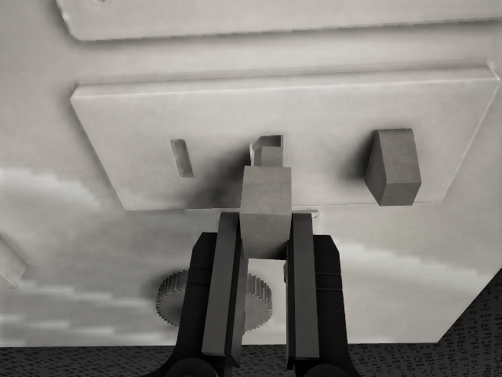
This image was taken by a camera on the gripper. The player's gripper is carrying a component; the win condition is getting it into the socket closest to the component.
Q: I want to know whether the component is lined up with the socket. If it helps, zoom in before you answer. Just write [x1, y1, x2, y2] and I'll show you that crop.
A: [180, 60, 380, 260]
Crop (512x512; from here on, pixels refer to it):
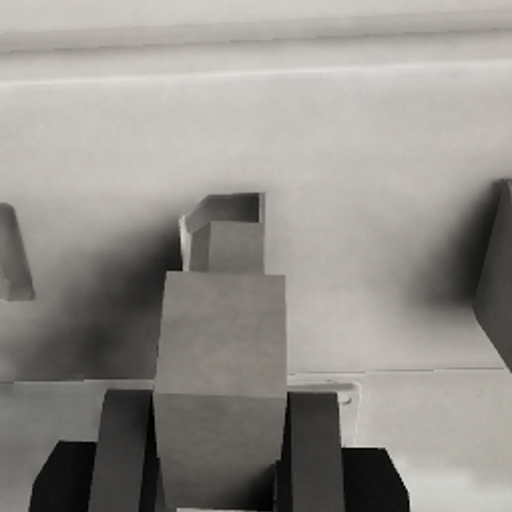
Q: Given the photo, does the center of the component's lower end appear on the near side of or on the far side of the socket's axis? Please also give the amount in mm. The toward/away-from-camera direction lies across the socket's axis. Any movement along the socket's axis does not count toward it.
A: Near side, 2.2 mm
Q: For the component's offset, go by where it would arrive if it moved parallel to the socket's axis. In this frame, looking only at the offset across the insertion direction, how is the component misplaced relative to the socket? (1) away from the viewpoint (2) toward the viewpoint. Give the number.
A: 2
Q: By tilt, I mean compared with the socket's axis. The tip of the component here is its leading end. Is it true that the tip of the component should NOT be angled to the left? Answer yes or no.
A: no
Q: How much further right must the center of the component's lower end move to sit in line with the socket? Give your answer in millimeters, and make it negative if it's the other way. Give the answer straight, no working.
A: -0.5
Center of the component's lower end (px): (227, 273)
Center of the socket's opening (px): (222, 253)
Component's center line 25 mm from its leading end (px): (218, 450)
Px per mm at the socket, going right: 8.0
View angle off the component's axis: 46°
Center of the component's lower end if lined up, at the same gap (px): (223, 286)
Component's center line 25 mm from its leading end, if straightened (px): (232, 446)
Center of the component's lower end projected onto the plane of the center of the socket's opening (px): (226, 240)
